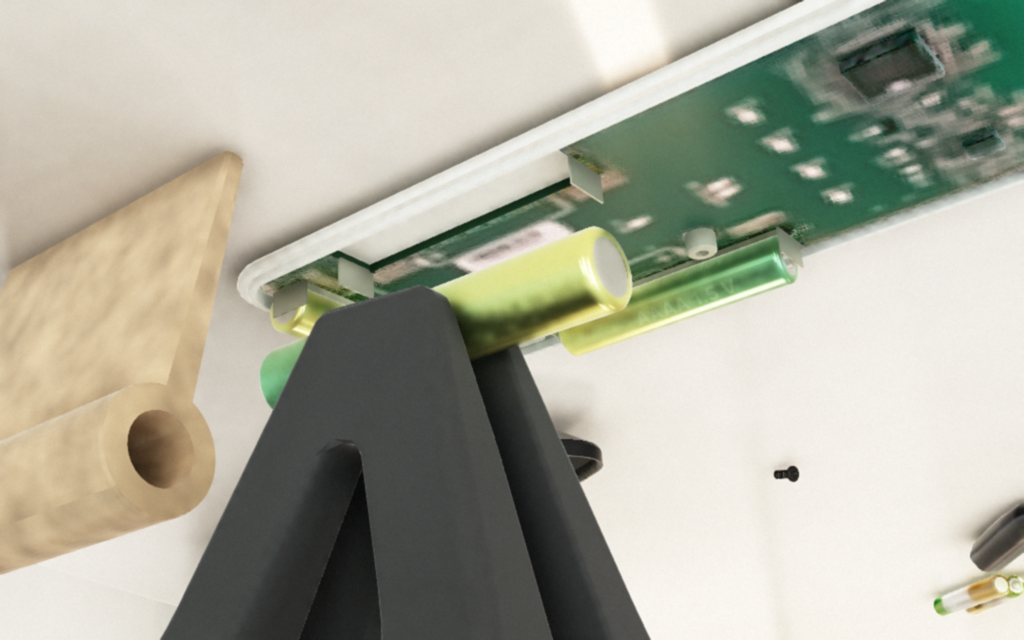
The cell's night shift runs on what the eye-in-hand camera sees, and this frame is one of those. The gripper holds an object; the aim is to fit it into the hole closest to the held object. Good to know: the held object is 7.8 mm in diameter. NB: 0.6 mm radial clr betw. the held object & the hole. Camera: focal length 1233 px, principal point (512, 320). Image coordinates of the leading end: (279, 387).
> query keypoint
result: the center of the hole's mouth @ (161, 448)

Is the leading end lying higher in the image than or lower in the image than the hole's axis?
higher

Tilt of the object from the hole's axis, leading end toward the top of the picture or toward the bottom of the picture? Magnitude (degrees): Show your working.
Leading end at (279, 387)
30 mm back along its center line: (506, 304)
If it were straight, that would be at (504, 299)
The difference has a component of 5.3 px toward the bottom of the picture
At about 10.88 px/mm, that's 5.3 / 10.88 = 0.5 mm
Its rear end leans asin(0.5 / 30) = 1° that way, so its leading end points toward the top of the picture
=> 1 deg up

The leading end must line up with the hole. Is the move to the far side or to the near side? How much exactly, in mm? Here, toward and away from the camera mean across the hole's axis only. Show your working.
Leading end at (279, 387), hole at (161, 448)
Gap along the axis ≈ 17.6 mm
Pushed straight in, it lands at (170, 428)
Its miss has a component of 16.0 px to the far side
Scale that way ≈ 7.02 px/mm
Offset = 16.0 / 7.02 = 2.3 mm
=> 2.3 mm to the near side

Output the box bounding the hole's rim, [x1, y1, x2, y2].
[127, 409, 193, 488]

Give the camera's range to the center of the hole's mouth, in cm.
14.3 cm

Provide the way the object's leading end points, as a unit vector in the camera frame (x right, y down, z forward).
[-0.80, 0.28, 0.53]

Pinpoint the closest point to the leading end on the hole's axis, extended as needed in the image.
(270, 407)

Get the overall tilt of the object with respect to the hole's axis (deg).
1
